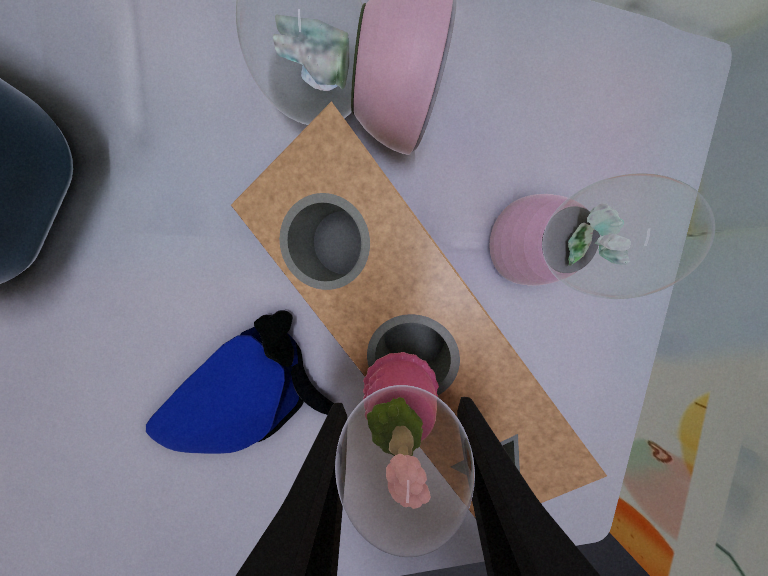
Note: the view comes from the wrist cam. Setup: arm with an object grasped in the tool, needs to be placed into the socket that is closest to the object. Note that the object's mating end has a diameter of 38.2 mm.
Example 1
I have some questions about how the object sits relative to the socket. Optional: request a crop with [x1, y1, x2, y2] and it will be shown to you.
[250, 246, 580, 576]
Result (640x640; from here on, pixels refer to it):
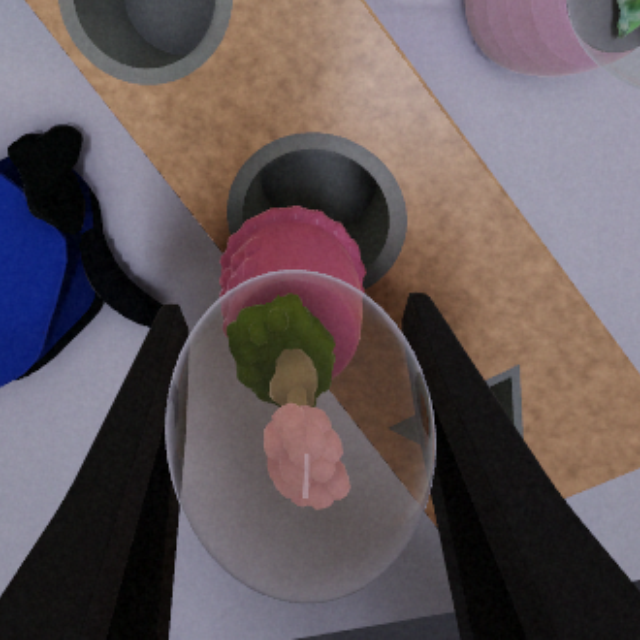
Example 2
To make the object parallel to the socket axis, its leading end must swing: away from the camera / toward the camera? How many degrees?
Toward, 1°
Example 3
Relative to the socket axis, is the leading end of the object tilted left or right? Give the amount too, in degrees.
Left, 6°
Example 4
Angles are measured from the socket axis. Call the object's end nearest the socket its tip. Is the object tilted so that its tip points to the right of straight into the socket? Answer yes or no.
no
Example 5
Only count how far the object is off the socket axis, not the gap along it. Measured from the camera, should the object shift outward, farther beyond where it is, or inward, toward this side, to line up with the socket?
Inward
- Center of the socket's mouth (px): (314, 218)
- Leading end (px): (291, 270)
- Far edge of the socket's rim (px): (306, 284)
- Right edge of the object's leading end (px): (362, 277)
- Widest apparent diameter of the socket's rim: 148 px
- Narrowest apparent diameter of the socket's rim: 134 px
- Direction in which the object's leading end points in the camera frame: [0.04, -0.17, 0.99]
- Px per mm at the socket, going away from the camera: 3.5
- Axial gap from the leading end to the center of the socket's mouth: 4.1 mm
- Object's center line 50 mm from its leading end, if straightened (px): (265, 447)
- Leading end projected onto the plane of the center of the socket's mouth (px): (292, 261)
